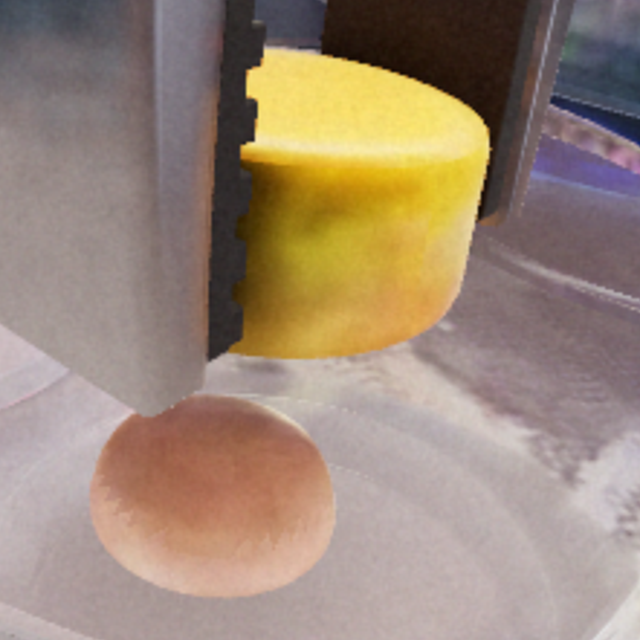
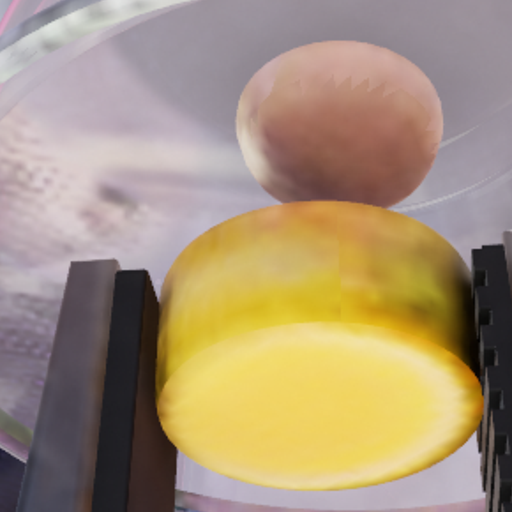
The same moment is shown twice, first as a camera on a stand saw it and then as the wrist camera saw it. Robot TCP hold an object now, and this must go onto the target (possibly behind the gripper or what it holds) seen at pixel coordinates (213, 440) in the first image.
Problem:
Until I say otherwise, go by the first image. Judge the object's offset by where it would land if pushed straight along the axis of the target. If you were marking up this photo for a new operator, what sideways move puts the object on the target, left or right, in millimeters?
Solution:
Left, 3.6 mm

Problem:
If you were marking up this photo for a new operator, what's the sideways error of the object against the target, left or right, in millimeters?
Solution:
Right, 3.6 mm

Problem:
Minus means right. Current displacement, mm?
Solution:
-3.6 mm
